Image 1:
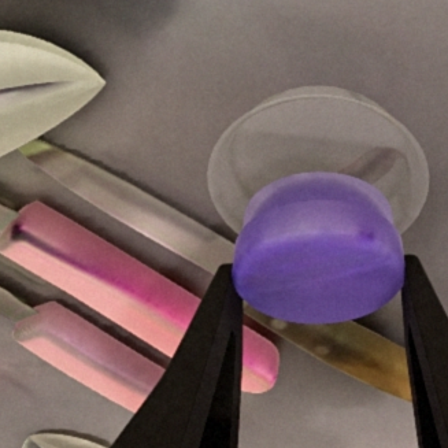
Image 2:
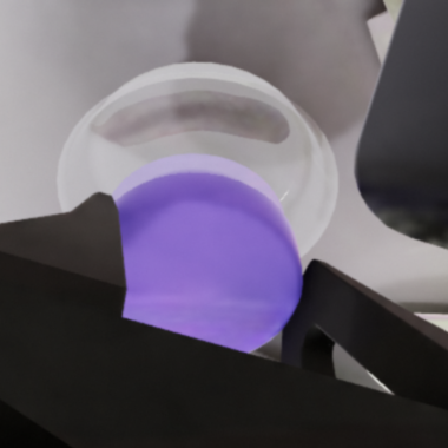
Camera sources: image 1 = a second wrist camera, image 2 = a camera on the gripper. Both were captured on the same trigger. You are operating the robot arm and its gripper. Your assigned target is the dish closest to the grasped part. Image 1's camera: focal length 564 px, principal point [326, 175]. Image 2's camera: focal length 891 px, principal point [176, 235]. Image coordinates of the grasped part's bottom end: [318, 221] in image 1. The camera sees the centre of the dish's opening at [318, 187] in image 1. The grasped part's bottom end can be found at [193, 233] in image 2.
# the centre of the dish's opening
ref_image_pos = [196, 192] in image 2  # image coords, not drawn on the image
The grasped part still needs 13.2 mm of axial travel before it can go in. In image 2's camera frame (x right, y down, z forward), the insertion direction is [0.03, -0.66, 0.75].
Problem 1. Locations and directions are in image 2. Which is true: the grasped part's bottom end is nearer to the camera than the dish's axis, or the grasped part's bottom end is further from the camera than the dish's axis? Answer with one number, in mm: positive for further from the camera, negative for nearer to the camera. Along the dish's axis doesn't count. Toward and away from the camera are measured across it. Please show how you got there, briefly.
Image 2: leading end at [193, 233], dish at [196, 192]
Image 1: leading end at [318, 221], dish at [318, 187]
Let g be the gap along the axis, d the offset away from image 2's camera, and s the offset to the right in image 2
s ≈ -0.4 mm
In image 2 it looks 8.3 mm out along the axis: 0.62 g + 0.78 d = 8.3
In image 1 it looks 8.6 mm out along the axis: 0.67 g - 0.68 d + 0.31 s = 8.6
Solving: g = 13.2 mm, d = 0.2 mm
Answer: 0.2

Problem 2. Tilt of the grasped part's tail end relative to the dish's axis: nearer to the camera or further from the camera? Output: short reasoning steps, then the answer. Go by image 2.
If it were straight, the grasped part would be seen about 41° from end-on
It's seen about 34° from end-on
Its tail end leans 41 - 34 = 7° nearer to the camera, so its leading end points further from the camera
Answer: Nearer
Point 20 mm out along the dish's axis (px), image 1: [316, 241]
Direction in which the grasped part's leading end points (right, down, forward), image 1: [-0.02, -0.73, 0.68]
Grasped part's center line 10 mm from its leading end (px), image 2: [194, 262]
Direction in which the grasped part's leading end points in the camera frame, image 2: [0.01, -0.57, 0.82]
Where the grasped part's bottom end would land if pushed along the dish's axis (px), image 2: [195, 192]
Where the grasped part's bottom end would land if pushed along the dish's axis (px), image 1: [319, 187]

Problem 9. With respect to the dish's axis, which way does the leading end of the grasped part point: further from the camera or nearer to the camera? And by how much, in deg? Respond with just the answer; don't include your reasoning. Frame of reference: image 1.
7 degrees nearer

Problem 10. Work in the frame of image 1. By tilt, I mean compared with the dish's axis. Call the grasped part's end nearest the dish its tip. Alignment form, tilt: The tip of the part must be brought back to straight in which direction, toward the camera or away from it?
The tip must be brought back 7° away from the camera.
